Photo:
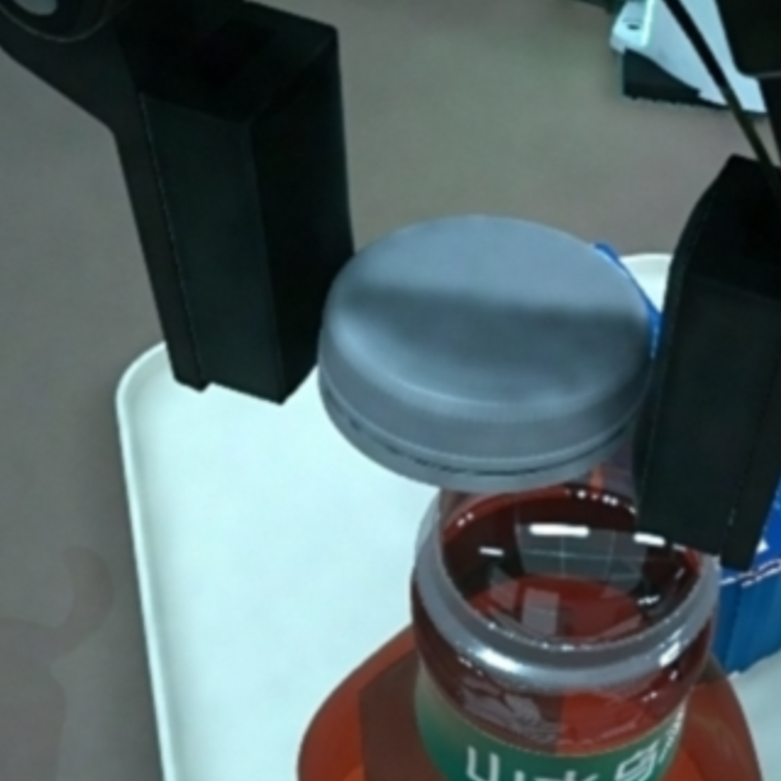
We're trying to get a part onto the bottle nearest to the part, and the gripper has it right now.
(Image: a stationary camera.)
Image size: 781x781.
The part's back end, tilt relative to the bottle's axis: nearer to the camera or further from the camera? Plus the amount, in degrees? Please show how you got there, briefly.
Leading end at [487, 374]
10 mm back along its center line: [495, 312]
If it were straight, that would be at [490, 314]
The difference has a component of 2.4 px further from the camera
At about 5.48 px/mm, that's 2.4 / 5.48 = 0.4 mm
Its back end leans asin(0.4 / 10) = 2° that way, so its leading end points nearer to the camera
Answer: further, 2°
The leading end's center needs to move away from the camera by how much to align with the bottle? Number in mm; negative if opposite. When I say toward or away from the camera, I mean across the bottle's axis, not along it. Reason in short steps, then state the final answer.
Leading end at [487, 374], bottle at [581, 477]
Gap along the axis ≈ 9.6 mm
Pushed straight on, it lands at [484, 426]
Its miss has a component of 44.9 px further from the camera
Scale that way ≈ 5.86 px/mm
Offset = 44.9 / 5.86 = 7.7 mm
Answer: -7.7
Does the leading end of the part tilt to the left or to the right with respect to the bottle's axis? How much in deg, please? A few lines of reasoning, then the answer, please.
Leading end at [487, 374]
10 mm back along its center line: [495, 312]
If it were straight, that would be at [490, 314]
The difference has a component of 4.4 px to the right
At about 8.43 px/mm, that's 4.4 / 8.43 = 0.5 mm
Its back end leans asin(0.5 / 10) = 3° that way, so its leading end points to the left
Answer: left, 3°
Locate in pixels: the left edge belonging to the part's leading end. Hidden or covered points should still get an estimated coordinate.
[321, 355]
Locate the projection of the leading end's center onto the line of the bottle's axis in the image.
[588, 425]
